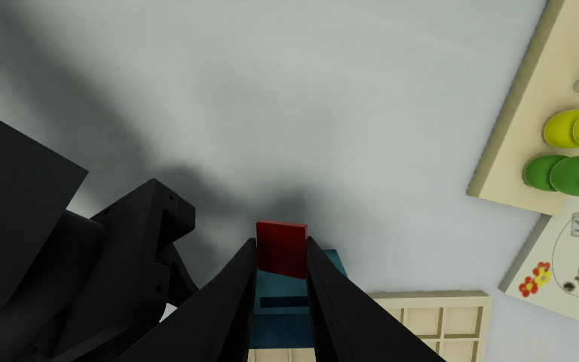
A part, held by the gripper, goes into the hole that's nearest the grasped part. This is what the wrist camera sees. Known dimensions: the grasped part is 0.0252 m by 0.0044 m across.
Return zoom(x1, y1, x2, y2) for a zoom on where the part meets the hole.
zoom(230, 220, 370, 360)
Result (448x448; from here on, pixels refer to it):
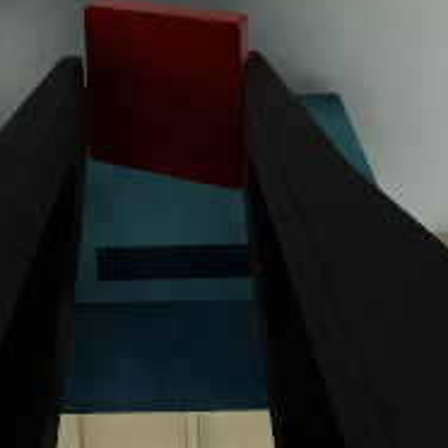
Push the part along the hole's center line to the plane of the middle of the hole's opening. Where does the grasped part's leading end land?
[171, 263]
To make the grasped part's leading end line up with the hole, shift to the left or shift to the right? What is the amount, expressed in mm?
2 mm right
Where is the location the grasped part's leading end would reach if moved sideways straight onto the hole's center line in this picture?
[177, 167]
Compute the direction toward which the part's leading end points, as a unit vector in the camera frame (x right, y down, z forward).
[0.02, 0.99, 0.13]
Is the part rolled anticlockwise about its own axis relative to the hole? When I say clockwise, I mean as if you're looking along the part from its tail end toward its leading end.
no
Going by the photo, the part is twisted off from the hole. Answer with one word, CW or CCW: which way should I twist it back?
CCW
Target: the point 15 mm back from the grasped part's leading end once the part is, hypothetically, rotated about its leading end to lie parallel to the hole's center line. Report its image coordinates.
[163, 76]
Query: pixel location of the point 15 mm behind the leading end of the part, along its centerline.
[164, 75]
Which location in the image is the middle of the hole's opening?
[181, 261]
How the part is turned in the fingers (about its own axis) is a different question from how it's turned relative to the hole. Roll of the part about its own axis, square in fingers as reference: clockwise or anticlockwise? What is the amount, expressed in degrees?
23 degrees clockwise
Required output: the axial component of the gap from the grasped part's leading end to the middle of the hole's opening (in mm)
16
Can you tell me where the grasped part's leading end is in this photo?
[167, 169]
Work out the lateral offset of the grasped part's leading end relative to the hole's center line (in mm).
2
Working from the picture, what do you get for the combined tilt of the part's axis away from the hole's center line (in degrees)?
2
